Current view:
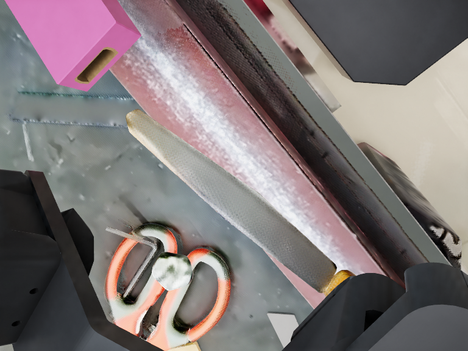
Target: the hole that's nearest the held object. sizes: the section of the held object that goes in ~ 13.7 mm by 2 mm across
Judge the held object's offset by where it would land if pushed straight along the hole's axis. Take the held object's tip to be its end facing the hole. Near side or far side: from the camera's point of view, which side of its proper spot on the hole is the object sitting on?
Far side
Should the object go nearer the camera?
Yes
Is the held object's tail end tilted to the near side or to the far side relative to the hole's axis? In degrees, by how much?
near side, 1°
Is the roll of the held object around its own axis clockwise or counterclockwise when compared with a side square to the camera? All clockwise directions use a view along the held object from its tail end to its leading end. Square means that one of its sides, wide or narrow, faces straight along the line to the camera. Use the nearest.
counterclockwise
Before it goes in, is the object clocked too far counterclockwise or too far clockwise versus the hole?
clockwise
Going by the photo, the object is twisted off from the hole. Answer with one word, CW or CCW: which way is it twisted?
CW
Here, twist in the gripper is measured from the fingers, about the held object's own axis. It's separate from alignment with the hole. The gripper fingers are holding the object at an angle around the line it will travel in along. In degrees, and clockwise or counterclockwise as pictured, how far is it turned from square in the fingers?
16 degrees, clockwise
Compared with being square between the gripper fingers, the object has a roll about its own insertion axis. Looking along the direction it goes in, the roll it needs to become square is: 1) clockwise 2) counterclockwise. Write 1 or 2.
2
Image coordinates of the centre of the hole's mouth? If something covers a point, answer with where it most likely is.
[96, 66]
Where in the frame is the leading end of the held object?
[127, 113]
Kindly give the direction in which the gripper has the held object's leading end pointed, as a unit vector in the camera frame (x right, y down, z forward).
[-0.77, -0.62, 0.17]
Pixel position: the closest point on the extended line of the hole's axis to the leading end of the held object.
[126, 111]
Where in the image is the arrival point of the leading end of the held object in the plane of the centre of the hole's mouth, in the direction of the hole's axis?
[98, 68]
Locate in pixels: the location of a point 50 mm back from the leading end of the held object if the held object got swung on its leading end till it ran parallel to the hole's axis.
[192, 210]
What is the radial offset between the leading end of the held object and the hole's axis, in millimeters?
2.0 mm
